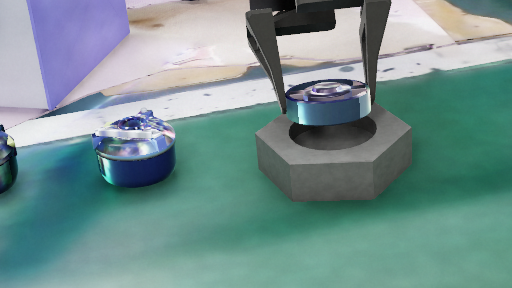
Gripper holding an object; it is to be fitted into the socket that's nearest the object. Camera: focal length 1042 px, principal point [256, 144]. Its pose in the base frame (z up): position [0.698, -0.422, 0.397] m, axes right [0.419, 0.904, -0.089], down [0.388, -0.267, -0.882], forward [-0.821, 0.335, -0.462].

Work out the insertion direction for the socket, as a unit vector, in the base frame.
[0.00, 0.00, -1.00]
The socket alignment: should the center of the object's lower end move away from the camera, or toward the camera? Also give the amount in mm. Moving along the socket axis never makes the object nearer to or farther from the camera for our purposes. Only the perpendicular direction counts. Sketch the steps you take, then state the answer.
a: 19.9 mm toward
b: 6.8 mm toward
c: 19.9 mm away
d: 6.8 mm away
Leading end at [328, 113], socket at [332, 129]
Gap along the axis ≈ 10.3 mm
Pushed straight in, it lands at [329, 125]
Its miss has a component of 4.0 px away from the camera
Scale that way ≈ 0.59 px/mm
Offset = 4.0 / 0.59 = 6.8 mm
Answer: b
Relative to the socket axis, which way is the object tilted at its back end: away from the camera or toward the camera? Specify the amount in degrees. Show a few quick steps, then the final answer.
If it were straight, the object would be seen about 64° from end-on
It's seen about 73° from end-on
Its back end leans 73 - 64 = 9° away from the camera, so its leading end points toward the camera
Answer: Away, 9°
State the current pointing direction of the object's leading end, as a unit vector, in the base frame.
[0.15, -0.06, -0.99]
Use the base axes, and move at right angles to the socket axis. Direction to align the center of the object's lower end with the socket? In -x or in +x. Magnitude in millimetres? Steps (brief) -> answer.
Move right ≈ 2.2 mm, along [0.45, 0.89, 0.00]
Move away from the camera ≈ -6.9 mm, along [-0.89, 0.45, 0.00]
x: 2.2 × 0.45 + -6.9 × -0.89 = 7.1 mm
Answer: +x, 7.1 mm
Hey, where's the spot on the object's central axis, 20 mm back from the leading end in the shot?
[326, 88]
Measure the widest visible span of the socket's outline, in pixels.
88 px
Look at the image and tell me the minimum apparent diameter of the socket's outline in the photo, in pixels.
40 px
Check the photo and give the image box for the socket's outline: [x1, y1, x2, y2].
[288, 110, 376, 150]
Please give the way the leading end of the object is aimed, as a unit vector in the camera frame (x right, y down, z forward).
[0.10, 0.94, 0.32]
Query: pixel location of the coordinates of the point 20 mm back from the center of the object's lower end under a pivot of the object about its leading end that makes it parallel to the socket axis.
[327, 90]
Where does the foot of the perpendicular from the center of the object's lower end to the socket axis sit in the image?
[331, 117]
